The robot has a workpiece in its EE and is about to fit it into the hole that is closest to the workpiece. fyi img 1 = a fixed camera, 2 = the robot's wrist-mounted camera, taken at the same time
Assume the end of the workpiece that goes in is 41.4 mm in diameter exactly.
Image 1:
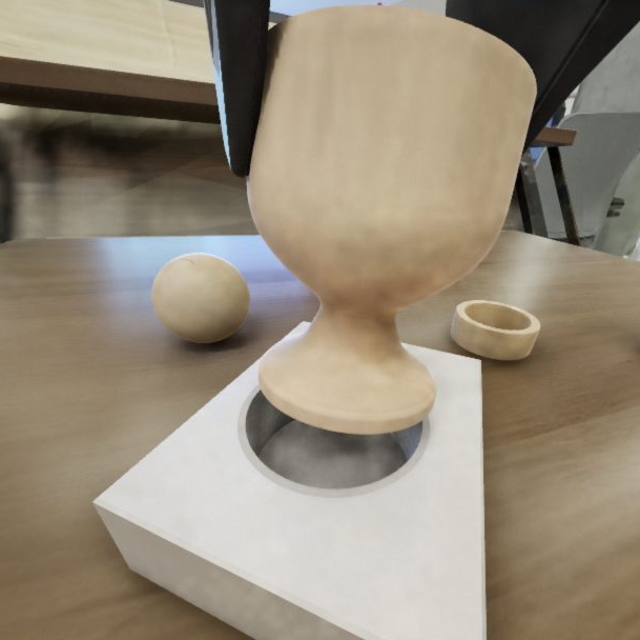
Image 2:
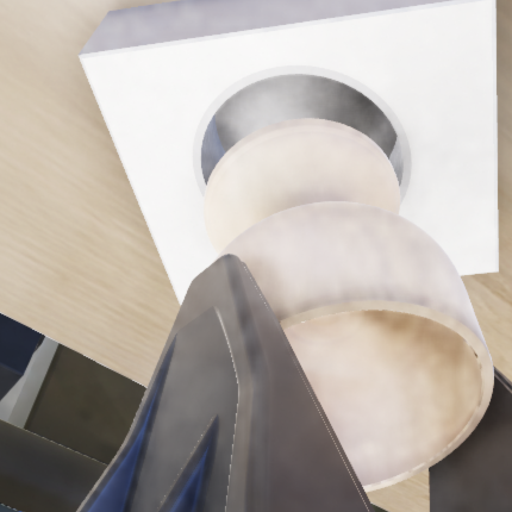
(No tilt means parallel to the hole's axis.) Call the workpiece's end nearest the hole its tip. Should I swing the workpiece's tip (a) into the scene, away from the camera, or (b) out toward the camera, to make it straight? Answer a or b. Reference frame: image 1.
a

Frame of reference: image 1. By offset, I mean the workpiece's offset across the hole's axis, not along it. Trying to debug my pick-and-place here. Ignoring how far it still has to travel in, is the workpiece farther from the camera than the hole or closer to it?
Closer

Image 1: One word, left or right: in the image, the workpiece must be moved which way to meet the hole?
left

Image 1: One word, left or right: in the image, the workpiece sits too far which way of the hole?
right

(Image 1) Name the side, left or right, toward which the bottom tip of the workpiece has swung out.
left

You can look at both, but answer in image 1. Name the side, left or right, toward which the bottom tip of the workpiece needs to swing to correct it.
right

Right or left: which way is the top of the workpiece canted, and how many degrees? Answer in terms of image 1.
Right, 5 degrees
